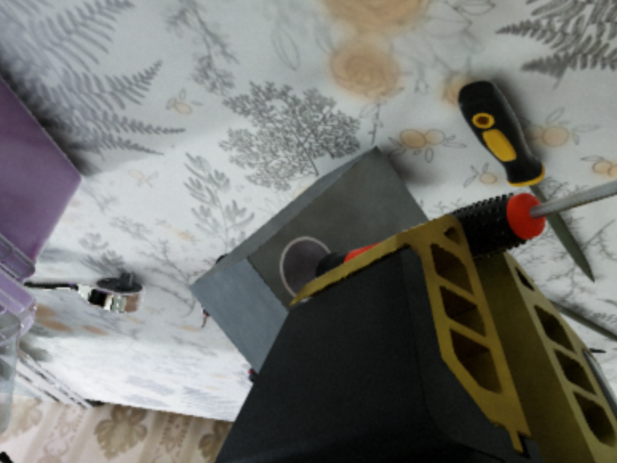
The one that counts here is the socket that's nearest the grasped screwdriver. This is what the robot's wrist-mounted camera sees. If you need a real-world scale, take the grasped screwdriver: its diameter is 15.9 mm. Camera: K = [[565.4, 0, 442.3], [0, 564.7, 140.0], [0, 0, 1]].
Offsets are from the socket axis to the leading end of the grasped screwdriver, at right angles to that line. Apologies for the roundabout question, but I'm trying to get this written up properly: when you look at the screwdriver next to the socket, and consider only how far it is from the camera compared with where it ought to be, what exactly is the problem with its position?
It's too far from the camera

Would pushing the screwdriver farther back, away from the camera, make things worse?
Yes

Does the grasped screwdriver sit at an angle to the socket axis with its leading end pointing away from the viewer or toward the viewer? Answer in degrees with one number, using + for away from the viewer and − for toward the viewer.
9

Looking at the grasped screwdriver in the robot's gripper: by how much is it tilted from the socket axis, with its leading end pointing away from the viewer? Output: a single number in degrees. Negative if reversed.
9

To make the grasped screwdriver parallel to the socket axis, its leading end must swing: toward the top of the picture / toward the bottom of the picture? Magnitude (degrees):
down, 2°

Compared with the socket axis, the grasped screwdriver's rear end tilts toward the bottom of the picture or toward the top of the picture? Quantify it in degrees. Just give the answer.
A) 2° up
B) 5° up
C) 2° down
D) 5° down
C
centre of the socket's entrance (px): (309, 269)
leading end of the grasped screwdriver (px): (333, 276)
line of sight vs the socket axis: 37°
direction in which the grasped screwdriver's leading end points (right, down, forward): [-0.62, 0.32, 0.71]
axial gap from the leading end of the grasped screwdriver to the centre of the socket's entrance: 9.7 mm
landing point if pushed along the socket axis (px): (317, 282)
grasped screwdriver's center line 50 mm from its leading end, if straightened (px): (435, 236)
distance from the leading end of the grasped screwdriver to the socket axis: 5.6 mm
